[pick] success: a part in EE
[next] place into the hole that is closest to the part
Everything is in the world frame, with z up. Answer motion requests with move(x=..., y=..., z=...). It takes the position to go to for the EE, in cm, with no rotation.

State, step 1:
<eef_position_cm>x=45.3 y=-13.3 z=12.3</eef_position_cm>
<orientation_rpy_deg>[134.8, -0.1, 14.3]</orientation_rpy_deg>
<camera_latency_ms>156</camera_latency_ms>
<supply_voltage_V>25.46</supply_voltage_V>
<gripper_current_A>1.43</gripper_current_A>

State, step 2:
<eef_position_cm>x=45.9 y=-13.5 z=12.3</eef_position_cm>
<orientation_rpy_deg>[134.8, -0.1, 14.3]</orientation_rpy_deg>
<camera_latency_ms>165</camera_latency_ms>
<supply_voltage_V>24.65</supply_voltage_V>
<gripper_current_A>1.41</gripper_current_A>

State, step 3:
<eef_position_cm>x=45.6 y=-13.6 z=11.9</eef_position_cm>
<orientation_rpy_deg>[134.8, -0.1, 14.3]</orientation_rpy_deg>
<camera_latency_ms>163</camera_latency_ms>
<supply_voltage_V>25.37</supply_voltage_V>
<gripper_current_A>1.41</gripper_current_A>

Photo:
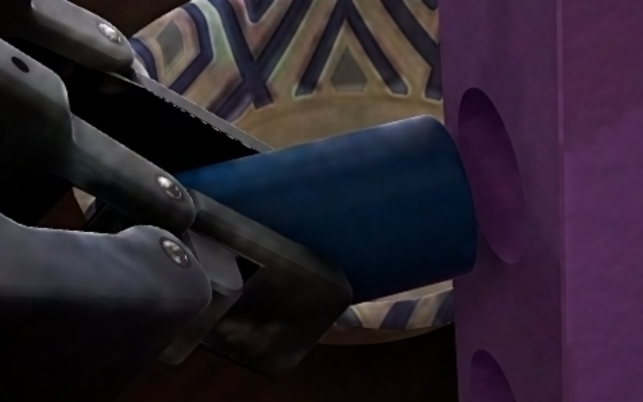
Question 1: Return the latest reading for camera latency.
163 ms

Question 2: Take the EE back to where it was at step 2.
move(x=45.9, y=-13.5, z=12.3)

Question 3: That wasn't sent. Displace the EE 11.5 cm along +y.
move(x=45.6, y=-2.1, z=11.9)
